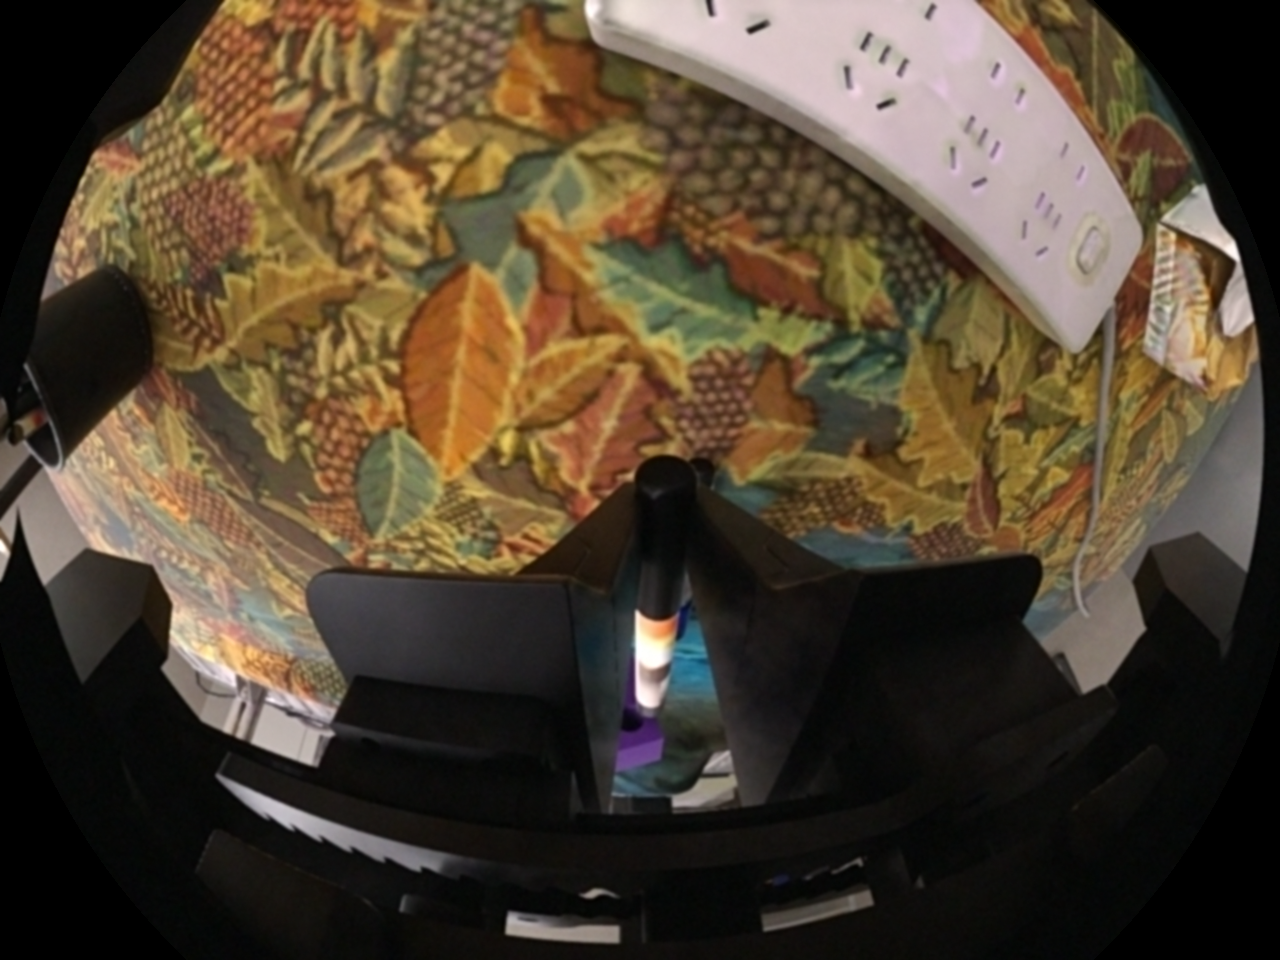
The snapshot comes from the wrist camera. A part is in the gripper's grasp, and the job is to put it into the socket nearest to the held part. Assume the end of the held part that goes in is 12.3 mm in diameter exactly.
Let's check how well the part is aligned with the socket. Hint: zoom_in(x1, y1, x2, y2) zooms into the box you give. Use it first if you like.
zoom_in(610, 650, 720, 760)
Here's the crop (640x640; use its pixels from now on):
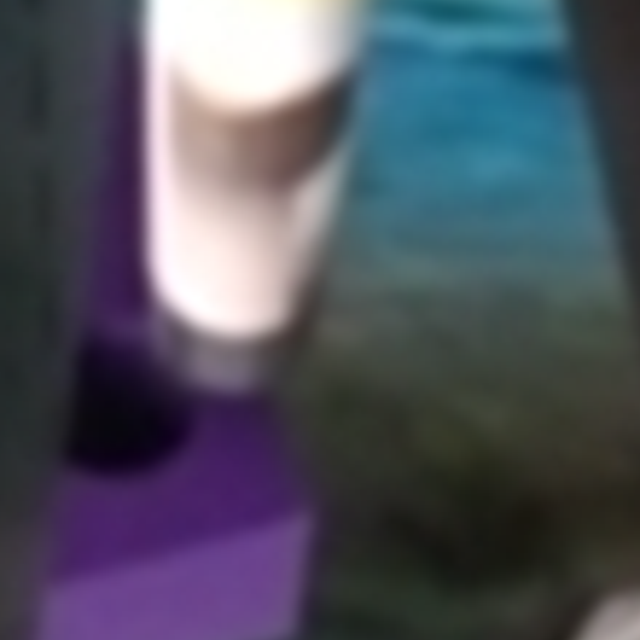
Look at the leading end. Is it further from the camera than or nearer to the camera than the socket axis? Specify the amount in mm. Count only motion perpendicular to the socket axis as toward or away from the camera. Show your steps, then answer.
Leading end at (234, 327), socket at (114, 395)
Gap along the axis ≈ 1.9 mm
Pushed straight in, it lands at (234, 335)
Its miss has a component of 59.1 px further from the camera
Scale that way ≈ 12.03 px/mm
Offset = 59.1 / 12.03 = 4.9 mm
Answer: 4.9 mm further
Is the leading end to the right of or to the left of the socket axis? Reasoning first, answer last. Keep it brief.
Leading end at (234, 327), socket at (114, 395)
Gap along the axis ≈ 1.9 mm
Pushed straight in, it lands at (234, 335)
Its miss has a component of 120.2 px to the right
Scale that way ≈ 13.42 px/mm
Offset = 120.2 / 13.42 = 9.0 mm
Answer: Right
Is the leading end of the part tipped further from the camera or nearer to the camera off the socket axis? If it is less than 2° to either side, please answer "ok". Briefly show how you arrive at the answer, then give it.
If it were straight, the part would be seen about 21° from end-on
It's seen about 20° from end-on
Its rear end leans 21 - 20 = 1° nearer to the camera, so its leading end points further from the camera
Answer: ok
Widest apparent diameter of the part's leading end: 156 px
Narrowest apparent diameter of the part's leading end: 140 px
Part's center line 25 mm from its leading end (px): (244, 202)
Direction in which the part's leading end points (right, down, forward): [-0.01, 0.75, 0.66]
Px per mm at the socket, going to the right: 13.5
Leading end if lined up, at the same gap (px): (113, 387)
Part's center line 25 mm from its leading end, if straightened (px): (241, 195)
